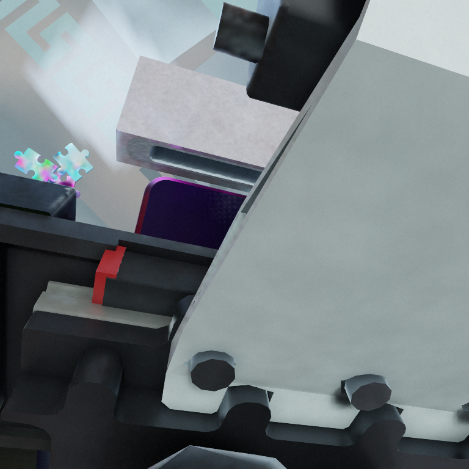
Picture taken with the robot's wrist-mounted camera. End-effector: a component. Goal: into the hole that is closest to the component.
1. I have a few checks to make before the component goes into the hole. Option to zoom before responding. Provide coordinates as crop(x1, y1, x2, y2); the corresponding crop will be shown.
crop(100, 60, 360, 320)
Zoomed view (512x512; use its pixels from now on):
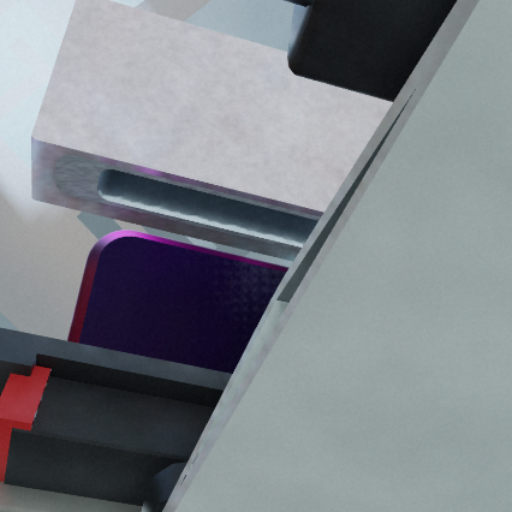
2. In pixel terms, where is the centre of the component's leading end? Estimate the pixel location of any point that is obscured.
(246, 261)
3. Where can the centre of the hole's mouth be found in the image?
(260, 222)
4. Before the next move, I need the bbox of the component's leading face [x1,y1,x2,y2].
[117, 225, 369, 293]
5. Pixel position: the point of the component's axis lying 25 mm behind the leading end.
(233, 345)
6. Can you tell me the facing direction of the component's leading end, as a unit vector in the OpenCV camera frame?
[0.13, -0.92, 0.37]
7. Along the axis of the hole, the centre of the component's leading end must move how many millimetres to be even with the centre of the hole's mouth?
4.2 mm
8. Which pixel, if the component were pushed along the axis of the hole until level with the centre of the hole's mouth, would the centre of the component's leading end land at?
(247, 248)
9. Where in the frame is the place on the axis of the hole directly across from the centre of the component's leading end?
(258, 235)
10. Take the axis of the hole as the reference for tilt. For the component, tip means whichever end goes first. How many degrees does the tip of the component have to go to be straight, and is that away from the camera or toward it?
7°, away from the camera
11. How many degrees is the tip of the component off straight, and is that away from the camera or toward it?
7°, toward the camera
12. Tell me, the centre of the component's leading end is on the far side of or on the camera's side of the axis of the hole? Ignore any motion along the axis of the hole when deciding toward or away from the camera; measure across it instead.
Far side
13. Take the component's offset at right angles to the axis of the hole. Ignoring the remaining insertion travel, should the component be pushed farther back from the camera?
No.
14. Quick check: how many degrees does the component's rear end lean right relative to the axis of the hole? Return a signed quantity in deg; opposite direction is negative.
-1
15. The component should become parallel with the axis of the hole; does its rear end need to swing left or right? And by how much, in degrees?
Right, 1°
